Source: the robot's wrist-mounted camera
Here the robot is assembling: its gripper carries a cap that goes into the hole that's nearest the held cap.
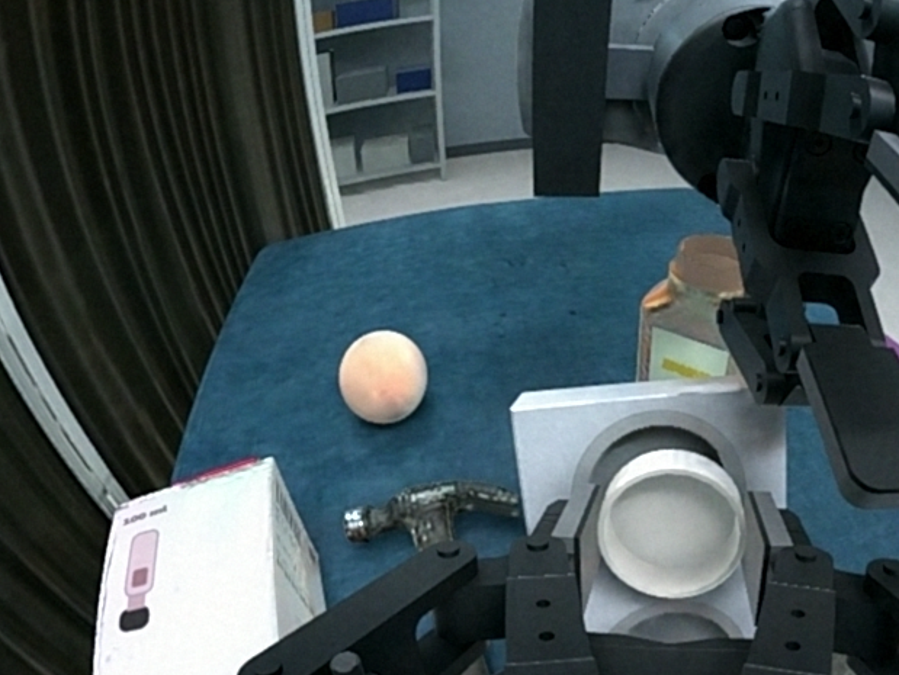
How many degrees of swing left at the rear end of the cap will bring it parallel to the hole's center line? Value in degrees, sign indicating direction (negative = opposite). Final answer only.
-10
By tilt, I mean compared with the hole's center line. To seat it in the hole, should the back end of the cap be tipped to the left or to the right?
right
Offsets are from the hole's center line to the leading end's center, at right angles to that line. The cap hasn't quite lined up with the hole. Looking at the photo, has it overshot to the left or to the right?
It has overshot to the right.
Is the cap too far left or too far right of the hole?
right
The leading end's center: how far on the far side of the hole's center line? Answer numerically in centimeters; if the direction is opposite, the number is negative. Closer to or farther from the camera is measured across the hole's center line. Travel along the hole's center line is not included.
0.37
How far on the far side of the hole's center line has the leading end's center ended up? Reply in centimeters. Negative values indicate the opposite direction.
0.37
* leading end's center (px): (672, 512)
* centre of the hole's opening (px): (660, 496)
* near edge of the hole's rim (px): (636, 429)
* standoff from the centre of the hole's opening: 0.59 cm
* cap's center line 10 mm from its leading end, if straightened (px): (677, 525)
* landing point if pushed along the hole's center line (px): (670, 505)
